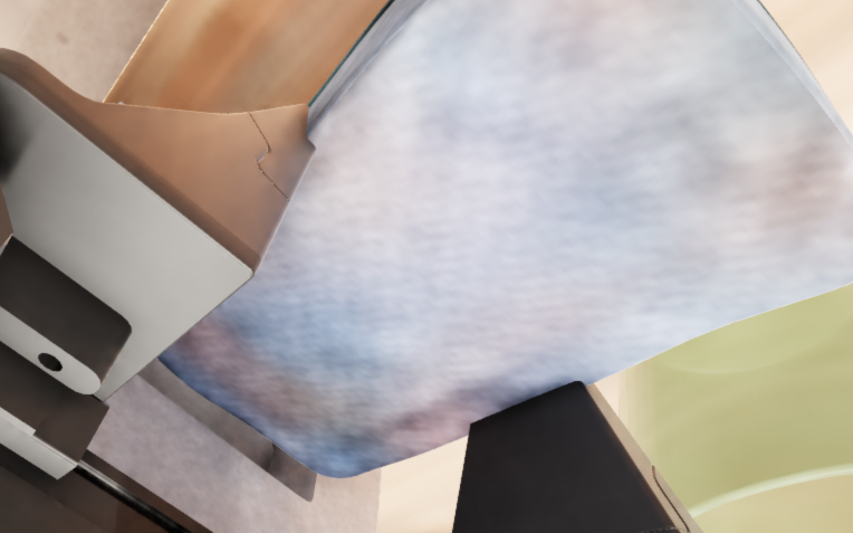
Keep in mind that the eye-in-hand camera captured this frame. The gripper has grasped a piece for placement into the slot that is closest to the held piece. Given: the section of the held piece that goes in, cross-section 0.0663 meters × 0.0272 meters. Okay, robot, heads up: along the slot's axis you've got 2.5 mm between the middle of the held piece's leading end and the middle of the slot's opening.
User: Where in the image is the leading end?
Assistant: (240, 375)

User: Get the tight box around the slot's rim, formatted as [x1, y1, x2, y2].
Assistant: [92, 261, 325, 506]

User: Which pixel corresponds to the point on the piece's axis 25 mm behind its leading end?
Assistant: (308, 328)

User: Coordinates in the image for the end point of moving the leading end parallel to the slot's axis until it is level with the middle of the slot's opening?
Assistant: (233, 379)

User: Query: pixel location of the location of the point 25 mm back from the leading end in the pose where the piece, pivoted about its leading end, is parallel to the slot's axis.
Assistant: (317, 328)

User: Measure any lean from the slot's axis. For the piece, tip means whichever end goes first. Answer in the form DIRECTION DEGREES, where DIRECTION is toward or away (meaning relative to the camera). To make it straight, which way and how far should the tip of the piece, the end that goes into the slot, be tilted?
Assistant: toward 6.2

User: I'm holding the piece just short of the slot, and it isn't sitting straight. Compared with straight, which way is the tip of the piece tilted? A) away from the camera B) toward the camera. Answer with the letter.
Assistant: A

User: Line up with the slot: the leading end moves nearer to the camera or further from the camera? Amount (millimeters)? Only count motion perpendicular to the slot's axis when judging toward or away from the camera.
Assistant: 4 mm nearer

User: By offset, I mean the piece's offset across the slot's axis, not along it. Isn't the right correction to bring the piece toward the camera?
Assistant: Yes

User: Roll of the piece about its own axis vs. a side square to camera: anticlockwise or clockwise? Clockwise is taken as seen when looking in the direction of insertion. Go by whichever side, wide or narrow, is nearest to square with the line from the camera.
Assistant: Anticlockwise

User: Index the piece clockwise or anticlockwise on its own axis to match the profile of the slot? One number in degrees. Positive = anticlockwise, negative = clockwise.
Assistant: 2.0

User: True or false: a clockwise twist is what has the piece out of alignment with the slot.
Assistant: True
